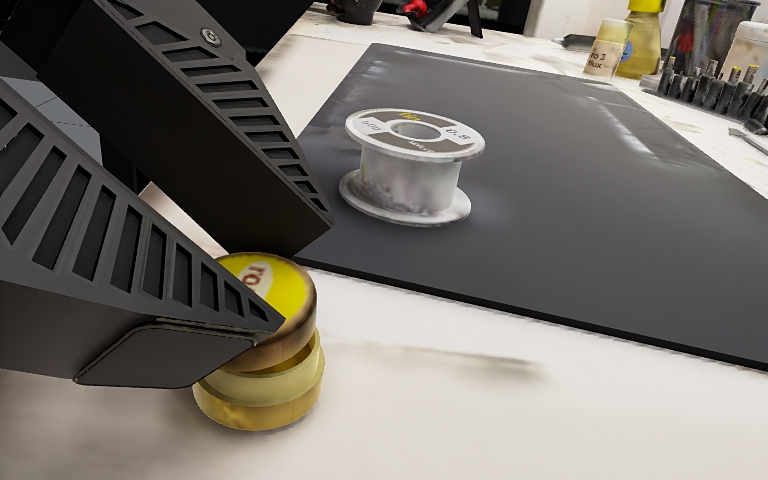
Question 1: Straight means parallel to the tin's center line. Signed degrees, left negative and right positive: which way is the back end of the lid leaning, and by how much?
-4°
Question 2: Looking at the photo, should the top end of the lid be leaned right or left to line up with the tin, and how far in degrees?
Right, 4°
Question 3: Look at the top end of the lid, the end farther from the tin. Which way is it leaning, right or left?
Left
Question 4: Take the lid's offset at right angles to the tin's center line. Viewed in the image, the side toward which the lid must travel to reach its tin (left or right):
Right
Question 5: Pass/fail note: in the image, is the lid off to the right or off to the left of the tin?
Off to the left
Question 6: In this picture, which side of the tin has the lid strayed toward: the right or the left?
It has strayed toward the left.
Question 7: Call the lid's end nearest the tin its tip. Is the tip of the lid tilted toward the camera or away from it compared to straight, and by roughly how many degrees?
Away from the camera, 7°
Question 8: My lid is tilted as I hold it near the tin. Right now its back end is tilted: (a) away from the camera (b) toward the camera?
b
